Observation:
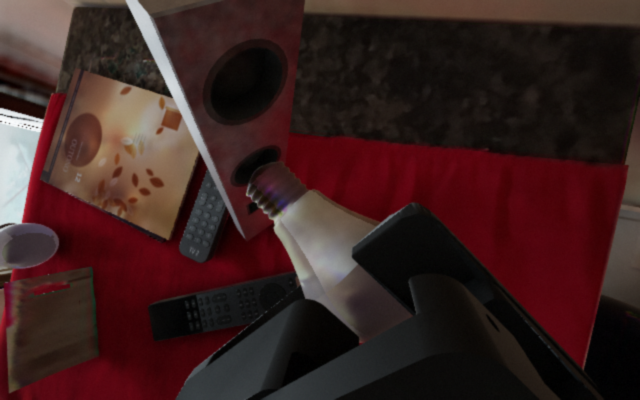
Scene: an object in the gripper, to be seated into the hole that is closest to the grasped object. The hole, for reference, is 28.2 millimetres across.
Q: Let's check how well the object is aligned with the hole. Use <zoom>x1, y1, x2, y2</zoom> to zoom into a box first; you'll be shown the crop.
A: <zoom>150, 130, 410, 390</zoom>
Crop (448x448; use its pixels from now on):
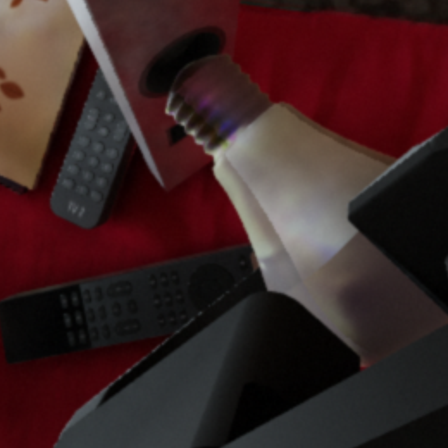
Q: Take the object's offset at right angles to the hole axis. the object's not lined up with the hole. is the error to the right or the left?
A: to the left
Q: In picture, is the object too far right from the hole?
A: No
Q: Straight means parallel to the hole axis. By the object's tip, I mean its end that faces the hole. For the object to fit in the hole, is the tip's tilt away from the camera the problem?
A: No
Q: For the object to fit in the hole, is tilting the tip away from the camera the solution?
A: Yes
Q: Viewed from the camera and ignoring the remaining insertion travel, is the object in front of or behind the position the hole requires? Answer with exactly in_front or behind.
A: in_front
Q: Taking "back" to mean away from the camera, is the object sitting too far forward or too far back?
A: too far forward
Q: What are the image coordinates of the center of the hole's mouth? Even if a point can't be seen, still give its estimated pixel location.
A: (184, 63)
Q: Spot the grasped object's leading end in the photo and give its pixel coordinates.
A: (186, 70)
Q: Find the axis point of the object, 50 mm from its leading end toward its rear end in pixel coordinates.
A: (298, 186)
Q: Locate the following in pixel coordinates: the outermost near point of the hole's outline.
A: (171, 47)
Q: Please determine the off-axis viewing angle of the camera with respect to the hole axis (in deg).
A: 65°
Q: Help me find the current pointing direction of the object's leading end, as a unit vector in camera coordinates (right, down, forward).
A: [-0.70, -0.72, 0.03]
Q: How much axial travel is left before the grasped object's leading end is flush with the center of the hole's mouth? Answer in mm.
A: 4.3 mm
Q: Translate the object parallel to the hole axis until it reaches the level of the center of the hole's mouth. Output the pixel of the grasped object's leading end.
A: (177, 60)
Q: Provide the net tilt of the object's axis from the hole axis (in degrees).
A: 9°
